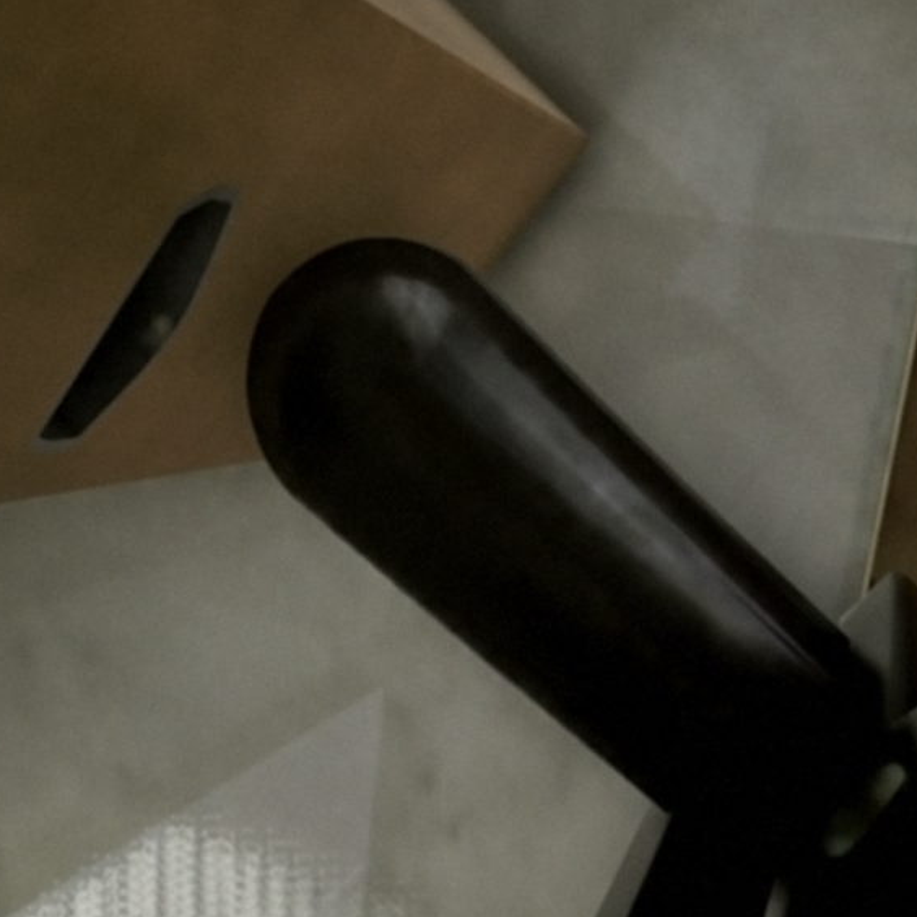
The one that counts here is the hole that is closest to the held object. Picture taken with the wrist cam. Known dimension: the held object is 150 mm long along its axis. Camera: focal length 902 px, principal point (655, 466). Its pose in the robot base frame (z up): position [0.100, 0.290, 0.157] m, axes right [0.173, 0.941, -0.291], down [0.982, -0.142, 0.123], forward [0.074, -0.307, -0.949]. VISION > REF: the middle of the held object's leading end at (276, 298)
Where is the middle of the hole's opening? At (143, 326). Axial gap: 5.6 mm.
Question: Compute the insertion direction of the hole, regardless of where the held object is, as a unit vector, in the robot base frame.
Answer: [-0.81, -0.59, 0.00]

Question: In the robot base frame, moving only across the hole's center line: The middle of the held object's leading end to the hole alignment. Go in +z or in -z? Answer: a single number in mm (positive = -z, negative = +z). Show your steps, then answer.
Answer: Move right ≈ -9.2 mm, along [-0.51, 0.69, -0.52]
Move away from the camera ≈ 1.1 mm, along [0.30, -0.42, -0.86]
z: -9.2 × -0.52 + 1.1 × -0.86 = 3.8 mm
=> -3.8

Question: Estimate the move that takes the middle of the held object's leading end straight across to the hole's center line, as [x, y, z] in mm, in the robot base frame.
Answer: [5.0, -6.8, 3.8]

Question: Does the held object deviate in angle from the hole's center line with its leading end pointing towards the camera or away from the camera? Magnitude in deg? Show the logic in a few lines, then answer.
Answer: If it were straight, the held object would be seen about 60° from end-on
It's seen about 67° from end-on
Its back end leans 67 - 60 = 7° away from the camera, so its leading end points towards the camera
=> Towards, 7°

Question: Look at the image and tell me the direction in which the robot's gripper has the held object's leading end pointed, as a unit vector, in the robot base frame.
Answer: [-0.77, -0.62, 0.16]
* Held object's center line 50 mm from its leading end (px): (742, 688)
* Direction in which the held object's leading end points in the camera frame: [-0.77, -0.64, -0.01]
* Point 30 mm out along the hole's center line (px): (386, 593)
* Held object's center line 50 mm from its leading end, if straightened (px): (703, 754)
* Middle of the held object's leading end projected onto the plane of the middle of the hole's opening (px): (232, 252)
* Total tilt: 10°
